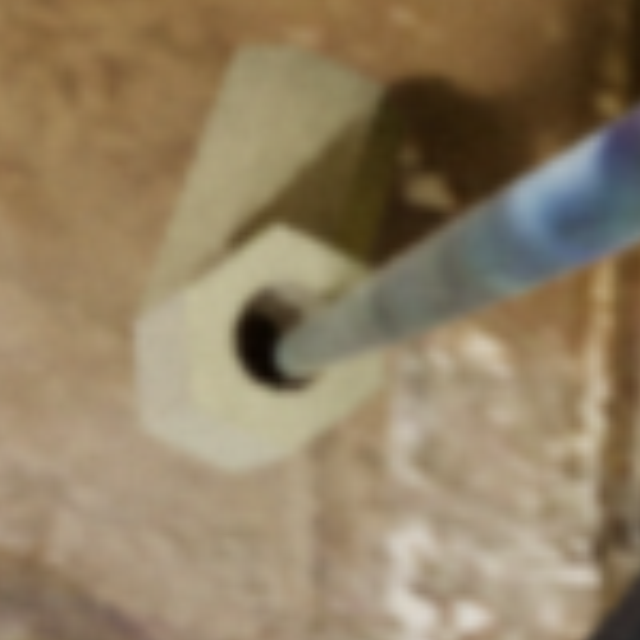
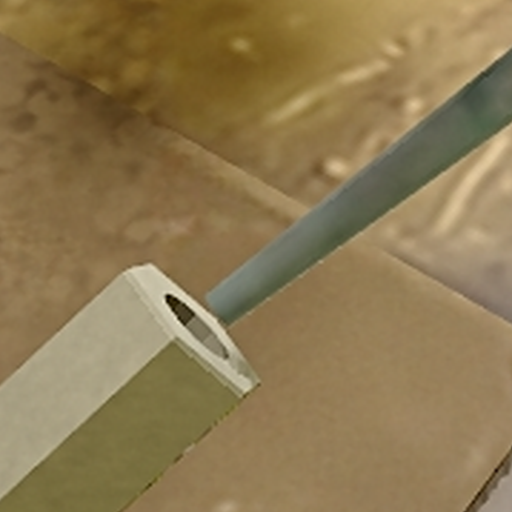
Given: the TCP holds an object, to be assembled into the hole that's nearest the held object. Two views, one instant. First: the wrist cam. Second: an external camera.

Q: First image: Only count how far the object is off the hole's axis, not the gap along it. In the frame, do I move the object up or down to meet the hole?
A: up
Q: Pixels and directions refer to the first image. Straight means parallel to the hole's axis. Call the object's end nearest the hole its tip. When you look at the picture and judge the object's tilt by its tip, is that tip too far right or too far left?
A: The tip is too far left.
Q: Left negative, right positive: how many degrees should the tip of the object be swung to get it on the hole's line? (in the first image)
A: 4.7°
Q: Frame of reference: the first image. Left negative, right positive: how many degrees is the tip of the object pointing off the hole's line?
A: -4.7°
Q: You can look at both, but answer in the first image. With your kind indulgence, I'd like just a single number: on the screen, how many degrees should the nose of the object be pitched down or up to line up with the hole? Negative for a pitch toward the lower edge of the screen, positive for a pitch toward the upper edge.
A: +2.7°
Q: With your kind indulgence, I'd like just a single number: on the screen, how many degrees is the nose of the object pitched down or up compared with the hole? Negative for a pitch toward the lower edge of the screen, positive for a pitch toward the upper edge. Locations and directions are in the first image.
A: -2.7°
